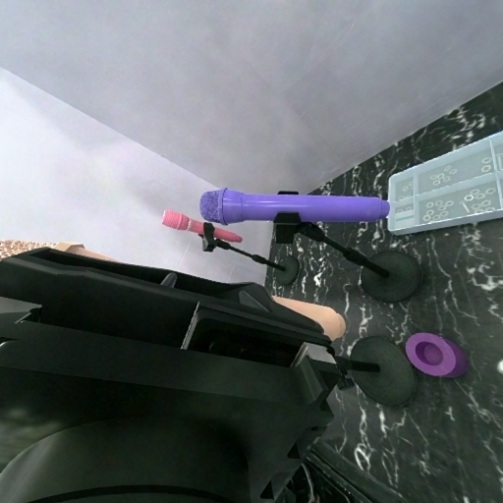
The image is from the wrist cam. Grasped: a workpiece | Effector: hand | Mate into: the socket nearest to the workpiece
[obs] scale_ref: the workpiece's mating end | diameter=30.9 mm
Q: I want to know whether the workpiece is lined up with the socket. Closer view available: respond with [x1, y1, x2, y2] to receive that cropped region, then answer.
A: [260, 230, 480, 450]
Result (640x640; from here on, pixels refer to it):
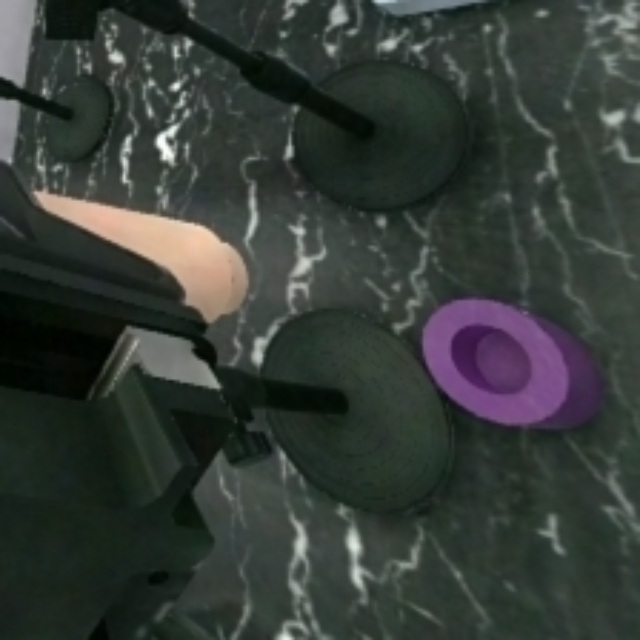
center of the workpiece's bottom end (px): [220, 277]
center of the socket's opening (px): [489, 358]
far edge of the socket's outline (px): [450, 348]
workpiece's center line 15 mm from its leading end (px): [185, 272]
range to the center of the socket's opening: 41.1 cm
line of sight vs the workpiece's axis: 41°
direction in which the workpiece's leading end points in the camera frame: [0.89, 0.24, 0.38]
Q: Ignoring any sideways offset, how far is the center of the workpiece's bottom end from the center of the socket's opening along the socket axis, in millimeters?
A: Can't tell exactly at this size: about 197 to 239 mm. A closer look would help.
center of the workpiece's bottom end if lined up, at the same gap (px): [219, 292]
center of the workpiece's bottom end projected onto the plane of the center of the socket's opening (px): [488, 348]
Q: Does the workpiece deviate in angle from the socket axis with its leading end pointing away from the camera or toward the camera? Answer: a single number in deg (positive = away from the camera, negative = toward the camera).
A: -7
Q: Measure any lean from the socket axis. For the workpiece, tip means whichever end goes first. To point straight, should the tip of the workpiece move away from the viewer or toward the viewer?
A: away
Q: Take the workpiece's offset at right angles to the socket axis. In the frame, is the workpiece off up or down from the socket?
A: up
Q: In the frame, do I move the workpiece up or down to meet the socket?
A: down
